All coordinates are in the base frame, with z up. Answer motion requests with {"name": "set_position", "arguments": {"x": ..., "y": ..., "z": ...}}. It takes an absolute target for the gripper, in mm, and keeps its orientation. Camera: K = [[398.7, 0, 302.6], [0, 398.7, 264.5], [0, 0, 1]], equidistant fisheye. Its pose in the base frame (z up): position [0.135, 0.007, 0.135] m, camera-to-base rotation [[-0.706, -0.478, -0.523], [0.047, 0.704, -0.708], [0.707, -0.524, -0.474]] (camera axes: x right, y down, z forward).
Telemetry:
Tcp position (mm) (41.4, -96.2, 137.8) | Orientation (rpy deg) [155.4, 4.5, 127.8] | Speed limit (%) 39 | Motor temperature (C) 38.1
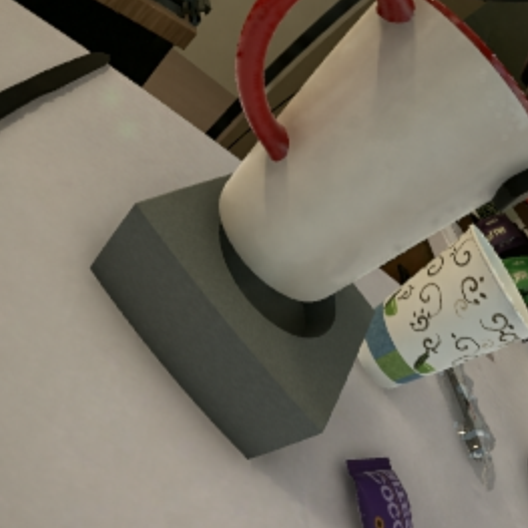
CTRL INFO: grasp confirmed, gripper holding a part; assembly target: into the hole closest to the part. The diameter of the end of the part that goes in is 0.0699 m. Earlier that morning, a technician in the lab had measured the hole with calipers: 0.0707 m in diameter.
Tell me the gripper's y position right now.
-96.2 mm
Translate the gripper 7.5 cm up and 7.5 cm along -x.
{"name": "set_position", "arguments": {"x": -33.6, "y": -96.2, "z": 212.8}}
